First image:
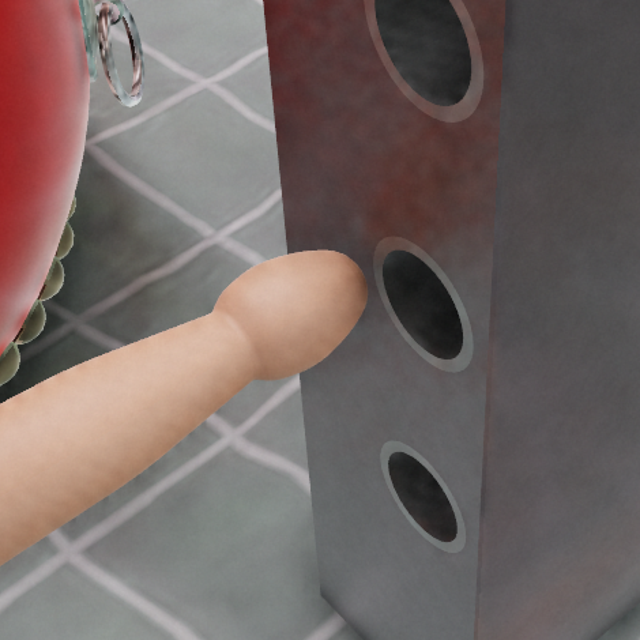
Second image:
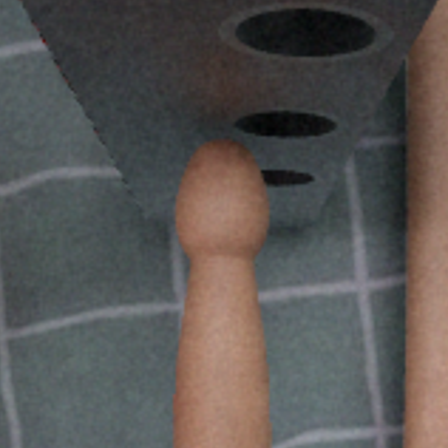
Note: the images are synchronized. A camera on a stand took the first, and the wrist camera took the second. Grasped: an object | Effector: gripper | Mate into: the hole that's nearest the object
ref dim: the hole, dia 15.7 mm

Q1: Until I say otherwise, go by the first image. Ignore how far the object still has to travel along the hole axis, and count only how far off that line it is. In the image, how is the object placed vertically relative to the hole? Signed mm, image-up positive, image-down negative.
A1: +8 mm
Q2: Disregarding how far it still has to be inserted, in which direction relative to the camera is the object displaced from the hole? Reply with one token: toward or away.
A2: away
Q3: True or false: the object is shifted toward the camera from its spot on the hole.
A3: False
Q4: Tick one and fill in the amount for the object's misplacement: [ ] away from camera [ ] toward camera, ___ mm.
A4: Away from camera, 6 mm
